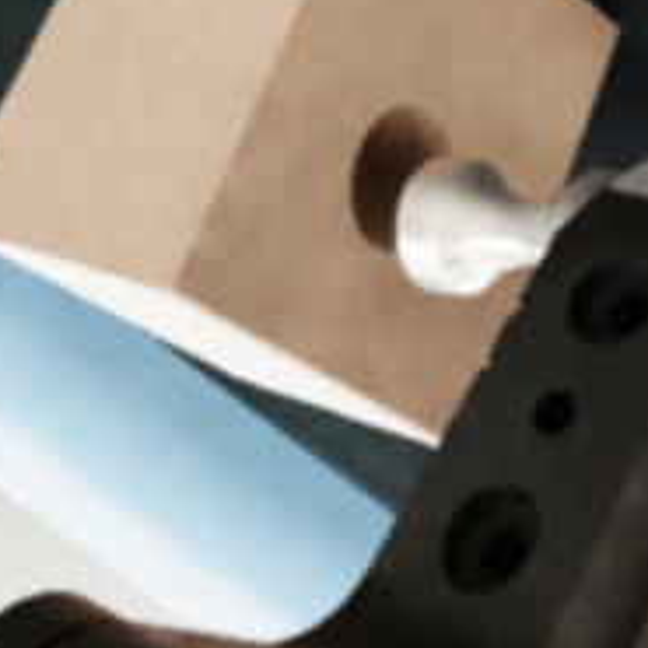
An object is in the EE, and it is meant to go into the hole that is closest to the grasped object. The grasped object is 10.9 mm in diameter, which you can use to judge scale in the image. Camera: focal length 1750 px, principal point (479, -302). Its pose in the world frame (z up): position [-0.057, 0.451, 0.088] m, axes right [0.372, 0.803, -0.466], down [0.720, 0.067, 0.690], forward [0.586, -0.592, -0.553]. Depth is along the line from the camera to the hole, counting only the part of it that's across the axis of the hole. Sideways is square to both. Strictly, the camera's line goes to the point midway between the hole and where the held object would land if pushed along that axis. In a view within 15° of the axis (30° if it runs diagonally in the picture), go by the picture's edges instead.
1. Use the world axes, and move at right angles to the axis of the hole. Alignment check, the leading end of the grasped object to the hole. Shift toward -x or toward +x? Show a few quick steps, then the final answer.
Move toward the bottom of the picture ≈ -3.2 mm, along [0.44, 0.06, 0.90]
Move away from the viewer ≈ 8.4 mm, along [0.89, 0.13, -0.44]
x: -3.2 × 0.44 + 8.4 × 0.89 = 6.1 mm
Answer: +x
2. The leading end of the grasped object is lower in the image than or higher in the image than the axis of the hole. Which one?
lower
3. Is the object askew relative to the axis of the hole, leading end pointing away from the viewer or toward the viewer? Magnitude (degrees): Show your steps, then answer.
Leading end at (436, 223)
10 mm back along its center line: (528, 233)
If it were straight, that would be at (525, 243)
The difference has a component of 1.6 px away from the viewer
At about 7.7 px/mm, that's 1.6 / 7.7 = 0.2 mm
Its tail end leans asin(0.2 / 10) = 1° that way, so its leading end points toward the viewer
Answer: 1° toward
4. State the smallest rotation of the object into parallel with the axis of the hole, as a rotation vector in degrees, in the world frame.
[5, 1, -1]
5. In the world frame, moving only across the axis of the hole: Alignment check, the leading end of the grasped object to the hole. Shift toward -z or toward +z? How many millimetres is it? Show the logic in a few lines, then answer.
Move toward the bottom of the picture ≈ -3.2 mm, along [0.44, 0.06, 0.90]
Move away from the viewer ≈ 8.4 mm, along [0.89, 0.13, -0.44]
z: -3.2 × 0.9 + 8.4 × -0.44 = -6.6 mm
Answer: 6.6 mm -z
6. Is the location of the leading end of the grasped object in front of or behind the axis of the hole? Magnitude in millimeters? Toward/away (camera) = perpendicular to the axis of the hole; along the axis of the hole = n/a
8.4 mm in front
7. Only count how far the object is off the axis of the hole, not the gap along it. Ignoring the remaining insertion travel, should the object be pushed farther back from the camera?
Yes.
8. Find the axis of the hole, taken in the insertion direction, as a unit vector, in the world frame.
[0.14, -0.99, 0.00]
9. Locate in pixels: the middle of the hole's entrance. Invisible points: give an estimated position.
(403, 178)
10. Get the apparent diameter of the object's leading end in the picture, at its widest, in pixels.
133
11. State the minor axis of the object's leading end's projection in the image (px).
83
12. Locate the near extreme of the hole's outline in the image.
(353, 166)
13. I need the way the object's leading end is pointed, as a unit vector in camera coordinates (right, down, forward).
[-0.77, 0.10, 0.63]
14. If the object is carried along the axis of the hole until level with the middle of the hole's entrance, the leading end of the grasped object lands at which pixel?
(333, 199)
